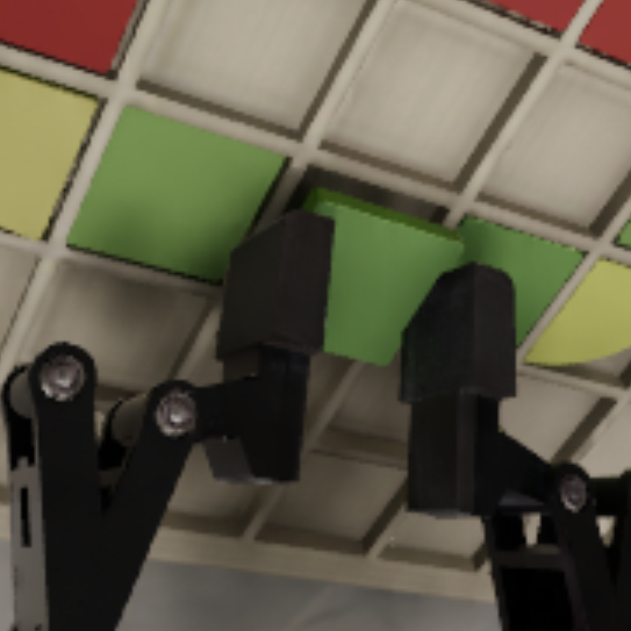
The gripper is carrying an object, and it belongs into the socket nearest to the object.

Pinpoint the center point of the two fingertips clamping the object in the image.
(372, 271)
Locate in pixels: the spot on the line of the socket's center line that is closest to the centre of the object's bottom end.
(355, 280)
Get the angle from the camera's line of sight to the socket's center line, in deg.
41°
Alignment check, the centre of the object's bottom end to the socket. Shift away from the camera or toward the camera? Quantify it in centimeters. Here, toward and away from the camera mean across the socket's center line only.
away, 0.17 cm
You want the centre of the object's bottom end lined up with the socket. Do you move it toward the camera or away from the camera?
away
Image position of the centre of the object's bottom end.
(349, 273)
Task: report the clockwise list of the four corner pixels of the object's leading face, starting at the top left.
(314, 185), (459, 231), (381, 351), (241, 316)
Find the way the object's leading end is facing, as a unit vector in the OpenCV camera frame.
[-0.17, -0.47, 0.87]
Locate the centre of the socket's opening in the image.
(344, 250)
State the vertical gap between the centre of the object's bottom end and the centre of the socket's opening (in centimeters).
0.74 cm
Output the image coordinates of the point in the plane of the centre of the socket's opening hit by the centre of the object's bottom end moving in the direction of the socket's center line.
(339, 244)
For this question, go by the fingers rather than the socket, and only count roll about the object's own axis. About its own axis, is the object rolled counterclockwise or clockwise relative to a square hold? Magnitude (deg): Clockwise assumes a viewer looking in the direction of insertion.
0°
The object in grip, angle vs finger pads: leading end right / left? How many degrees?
Unclear from this view: somewhere between 17° left and 21° right. A closer look or another angle would help.
